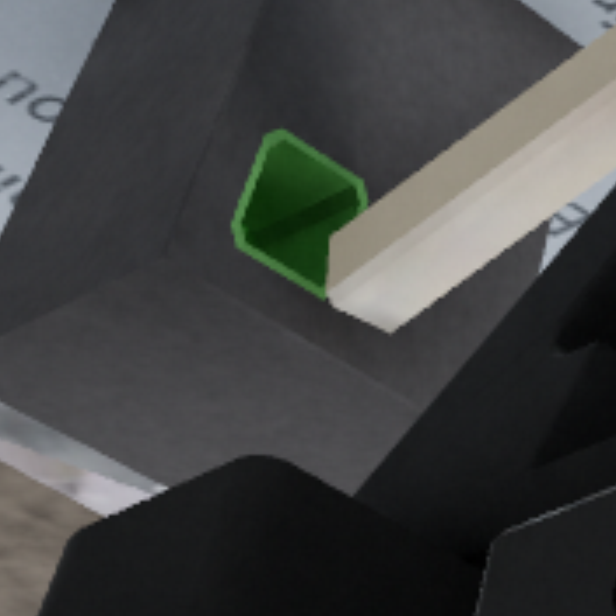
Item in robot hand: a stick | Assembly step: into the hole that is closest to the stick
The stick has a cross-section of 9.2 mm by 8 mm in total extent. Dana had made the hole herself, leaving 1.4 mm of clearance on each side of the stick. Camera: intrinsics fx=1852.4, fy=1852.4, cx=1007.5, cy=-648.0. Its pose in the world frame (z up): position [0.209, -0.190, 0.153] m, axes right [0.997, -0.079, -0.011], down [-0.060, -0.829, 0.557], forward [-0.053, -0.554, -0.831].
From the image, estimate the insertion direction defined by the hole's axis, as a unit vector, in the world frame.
[-0.85, -0.52, 0.00]
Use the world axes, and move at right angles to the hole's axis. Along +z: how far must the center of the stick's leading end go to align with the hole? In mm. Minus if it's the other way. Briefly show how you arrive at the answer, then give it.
Move down in the image ≈ -8.4 mm, along [0.37, -0.60, 0.71]
Move farther from the camera ≈ -0.7 mm, along [0.37, -0.60, -0.71]
z: -8.4 × 0.71 + -0.7 × -0.71 = -5.5 mm
Final answer: -5.5
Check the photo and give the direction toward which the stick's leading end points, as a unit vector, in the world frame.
[-0.83, -0.50, 0.26]
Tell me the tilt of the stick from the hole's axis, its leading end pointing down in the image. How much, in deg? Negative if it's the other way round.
+10
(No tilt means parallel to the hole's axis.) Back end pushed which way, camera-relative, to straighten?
Toward the camera.
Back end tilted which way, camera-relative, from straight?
Away from the camera.
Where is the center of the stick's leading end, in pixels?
[363, 282]
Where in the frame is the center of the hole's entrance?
[302, 212]
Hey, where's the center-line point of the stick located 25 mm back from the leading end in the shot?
[560, 137]
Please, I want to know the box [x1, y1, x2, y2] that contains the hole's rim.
[235, 132, 364, 293]
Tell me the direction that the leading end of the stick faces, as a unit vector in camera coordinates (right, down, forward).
[-0.79, 0.61, 0.10]
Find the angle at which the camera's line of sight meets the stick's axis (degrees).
54 degrees
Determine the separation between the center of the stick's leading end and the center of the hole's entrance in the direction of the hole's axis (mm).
4.2 mm
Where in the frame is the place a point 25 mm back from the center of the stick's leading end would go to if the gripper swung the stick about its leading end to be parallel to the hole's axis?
[551, 197]
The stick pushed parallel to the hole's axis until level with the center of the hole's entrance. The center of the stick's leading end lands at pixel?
[333, 296]
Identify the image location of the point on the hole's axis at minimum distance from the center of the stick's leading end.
[332, 198]
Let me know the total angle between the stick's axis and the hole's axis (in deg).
15 degrees
